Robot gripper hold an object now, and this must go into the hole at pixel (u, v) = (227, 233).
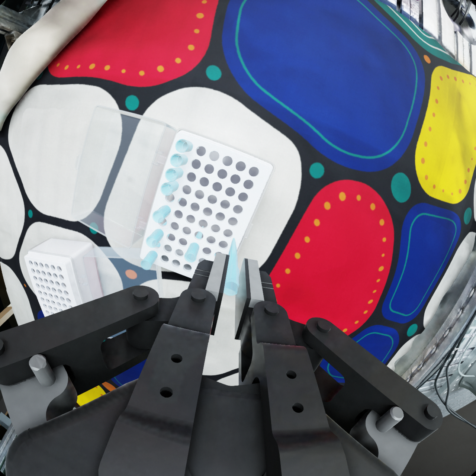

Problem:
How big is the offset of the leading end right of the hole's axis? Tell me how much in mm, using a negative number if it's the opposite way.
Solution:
+5
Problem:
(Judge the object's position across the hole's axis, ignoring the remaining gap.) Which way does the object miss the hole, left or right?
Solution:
right
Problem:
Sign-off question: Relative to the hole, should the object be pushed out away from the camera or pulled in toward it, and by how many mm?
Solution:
In toward the camera, 2 mm
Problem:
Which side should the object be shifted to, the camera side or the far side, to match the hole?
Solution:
The camera side, 2 mm.
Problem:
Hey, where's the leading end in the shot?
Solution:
[233, 238]
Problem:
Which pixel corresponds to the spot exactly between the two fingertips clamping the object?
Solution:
[232, 279]
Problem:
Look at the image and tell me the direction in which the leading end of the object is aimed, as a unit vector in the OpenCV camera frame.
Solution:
[0.01, -0.35, 0.94]
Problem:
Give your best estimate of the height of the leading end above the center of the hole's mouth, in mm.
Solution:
4 mm
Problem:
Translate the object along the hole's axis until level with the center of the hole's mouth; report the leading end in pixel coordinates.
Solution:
[233, 236]
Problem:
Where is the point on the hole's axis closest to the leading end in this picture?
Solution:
[227, 235]
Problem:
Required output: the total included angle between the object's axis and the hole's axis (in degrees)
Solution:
1°
